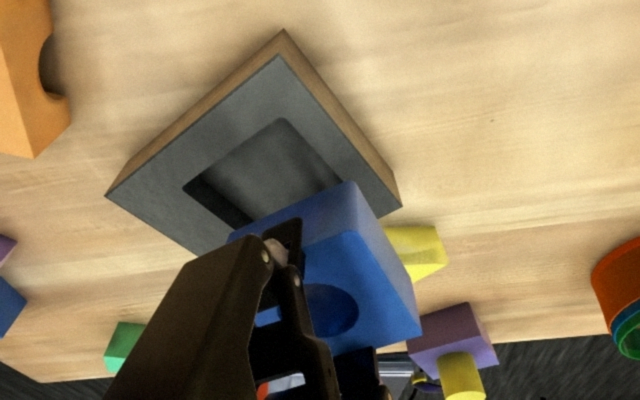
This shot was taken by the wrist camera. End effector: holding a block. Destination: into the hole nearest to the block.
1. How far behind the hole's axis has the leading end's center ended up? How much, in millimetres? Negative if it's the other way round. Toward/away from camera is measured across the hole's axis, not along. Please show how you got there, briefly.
Leading end at (321, 256), hole at (275, 197)
Gap along the axis ≈ 35.0 mm
Pushed straight in, it lands at (320, 213)
Its miss has a component of 13.3 px away from the viewer
Scale that way ≈ 1.19 px/mm
Offset = 13.3 / 1.19 = 11.2 mm
=> 11.2
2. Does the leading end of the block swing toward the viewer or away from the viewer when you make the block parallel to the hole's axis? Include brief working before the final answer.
Leading end at (321, 256)
30 mm back along its center line: (318, 299)
If it were straight, that would be at (322, 304)
The difference has a component of 4.6 px toward the viewer
At about 1.14 px/mm, that's 4.6 / 1.14 = 4.0 mm
Its back end leans asin(4.0 / 30) = 8° that way, so its leading end points away from the viewer
=> Toward
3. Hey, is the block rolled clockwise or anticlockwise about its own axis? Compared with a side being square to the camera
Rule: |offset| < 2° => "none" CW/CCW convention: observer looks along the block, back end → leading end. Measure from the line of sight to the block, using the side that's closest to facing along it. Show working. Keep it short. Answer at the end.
Across its leading end, its midline runs from (265, 278) to (384, 232)
Square to the camera, that would run from (253, 252) to (389, 261)
So it's rolled about 32° anticlockwise
=> Anticlockwise
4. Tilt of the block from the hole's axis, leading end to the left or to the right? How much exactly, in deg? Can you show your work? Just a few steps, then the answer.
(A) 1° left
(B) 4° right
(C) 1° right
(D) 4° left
Leading end at (321, 256)
30 mm back along its center line: (318, 299)
If it were straight, that would be at (322, 304)
The difference has a component of 4.6 px to the left
At about 2.04 px/mm, that's 4.6 / 2.04 = 2.3 mm
Its back end leans asin(2.3 / 30) = 4° that way, so its leading end points to the right
=> B
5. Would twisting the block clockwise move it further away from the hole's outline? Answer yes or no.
Yes
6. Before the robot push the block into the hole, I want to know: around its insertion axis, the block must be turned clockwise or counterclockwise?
Counterclockwise
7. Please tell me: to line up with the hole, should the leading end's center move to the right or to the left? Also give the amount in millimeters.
28.5 mm left
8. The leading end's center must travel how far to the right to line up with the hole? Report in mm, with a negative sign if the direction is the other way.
-28.5
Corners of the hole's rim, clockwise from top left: (178, 188), (281, 113), (365, 206), (270, 256)
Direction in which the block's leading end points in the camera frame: [0.05, -0.55, 0.83]
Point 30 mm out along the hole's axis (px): (270, 234)
